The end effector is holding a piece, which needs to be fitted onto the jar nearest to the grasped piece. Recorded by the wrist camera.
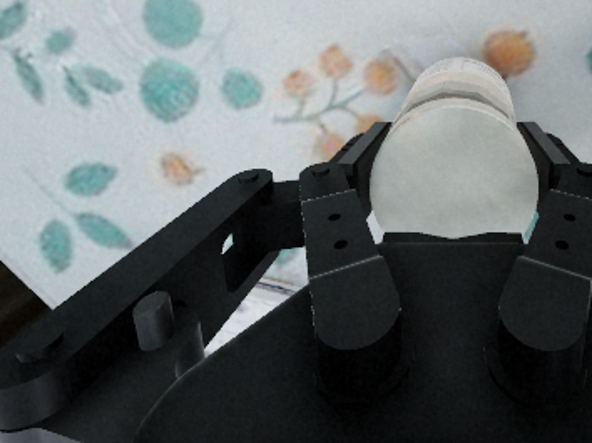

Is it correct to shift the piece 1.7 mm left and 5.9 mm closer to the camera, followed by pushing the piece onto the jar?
No. Tilt the piece's back end 2.4° left and 8.0° farther from the camera, pivoting on its leading end. Then make that move, and guide it straight on.
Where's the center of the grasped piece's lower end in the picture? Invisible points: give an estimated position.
(454, 174)
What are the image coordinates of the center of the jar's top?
(452, 152)
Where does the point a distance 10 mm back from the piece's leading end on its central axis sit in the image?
(453, 186)
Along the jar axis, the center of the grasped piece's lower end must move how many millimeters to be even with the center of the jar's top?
4.2 mm
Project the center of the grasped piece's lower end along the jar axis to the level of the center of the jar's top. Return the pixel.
(455, 168)
